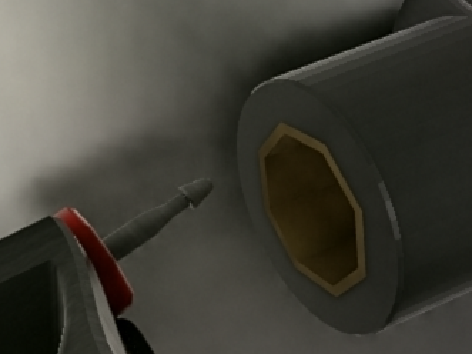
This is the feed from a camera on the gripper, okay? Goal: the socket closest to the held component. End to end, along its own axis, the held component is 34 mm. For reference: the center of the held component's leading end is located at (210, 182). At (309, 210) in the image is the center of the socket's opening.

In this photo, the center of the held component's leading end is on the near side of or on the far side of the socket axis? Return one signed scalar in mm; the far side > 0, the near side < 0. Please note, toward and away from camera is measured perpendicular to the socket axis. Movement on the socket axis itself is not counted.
14
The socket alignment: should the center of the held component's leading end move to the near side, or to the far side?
near side
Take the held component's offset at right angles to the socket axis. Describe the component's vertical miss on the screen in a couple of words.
Too far up
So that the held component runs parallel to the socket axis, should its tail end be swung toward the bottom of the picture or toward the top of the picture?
up
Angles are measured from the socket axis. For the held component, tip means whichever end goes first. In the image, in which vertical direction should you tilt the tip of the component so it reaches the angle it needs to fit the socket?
Down
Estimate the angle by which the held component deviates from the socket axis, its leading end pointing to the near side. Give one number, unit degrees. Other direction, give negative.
10
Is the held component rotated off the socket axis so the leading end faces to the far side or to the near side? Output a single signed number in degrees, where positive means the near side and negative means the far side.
10
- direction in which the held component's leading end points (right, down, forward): [0.83, -0.56, 0.07]
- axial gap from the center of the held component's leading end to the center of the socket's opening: 6 mm
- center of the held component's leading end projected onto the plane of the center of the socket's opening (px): (244, 169)
